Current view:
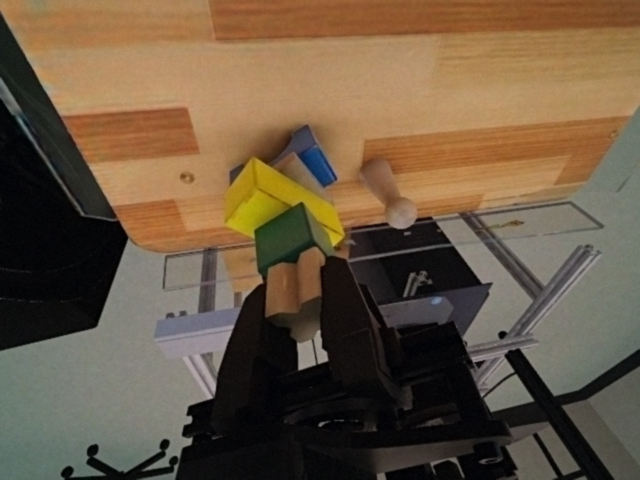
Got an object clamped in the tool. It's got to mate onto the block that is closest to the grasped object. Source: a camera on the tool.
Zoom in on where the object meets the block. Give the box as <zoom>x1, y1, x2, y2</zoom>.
<zoom>220, 210, 370, 360</zoom>
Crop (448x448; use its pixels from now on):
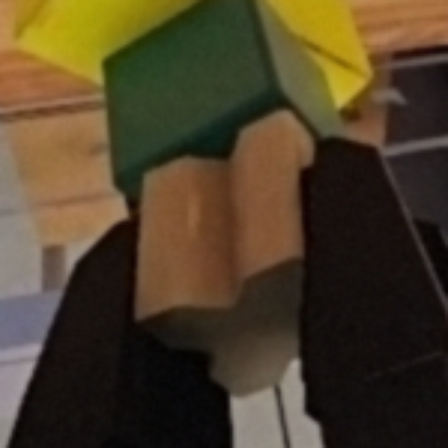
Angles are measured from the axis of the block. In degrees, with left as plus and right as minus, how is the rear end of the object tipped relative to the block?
+8°
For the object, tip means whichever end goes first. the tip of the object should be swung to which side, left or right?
left
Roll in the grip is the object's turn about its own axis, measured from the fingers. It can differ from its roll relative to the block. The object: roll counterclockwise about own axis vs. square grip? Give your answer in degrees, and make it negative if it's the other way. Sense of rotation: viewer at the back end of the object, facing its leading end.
0
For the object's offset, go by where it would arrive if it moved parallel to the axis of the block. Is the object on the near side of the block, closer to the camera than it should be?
Yes
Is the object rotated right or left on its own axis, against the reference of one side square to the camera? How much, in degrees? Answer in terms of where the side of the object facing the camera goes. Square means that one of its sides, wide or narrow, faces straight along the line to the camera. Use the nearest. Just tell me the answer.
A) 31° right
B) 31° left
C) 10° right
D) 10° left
B
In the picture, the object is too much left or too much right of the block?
Too much right
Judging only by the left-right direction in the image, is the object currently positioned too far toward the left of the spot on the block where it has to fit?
No
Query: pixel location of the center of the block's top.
(244, 190)
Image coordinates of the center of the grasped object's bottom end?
(258, 187)
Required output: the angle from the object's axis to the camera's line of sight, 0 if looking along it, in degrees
50°
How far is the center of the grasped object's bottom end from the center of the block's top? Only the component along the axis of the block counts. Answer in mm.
3 mm
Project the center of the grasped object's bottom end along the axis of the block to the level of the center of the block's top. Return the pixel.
(254, 171)
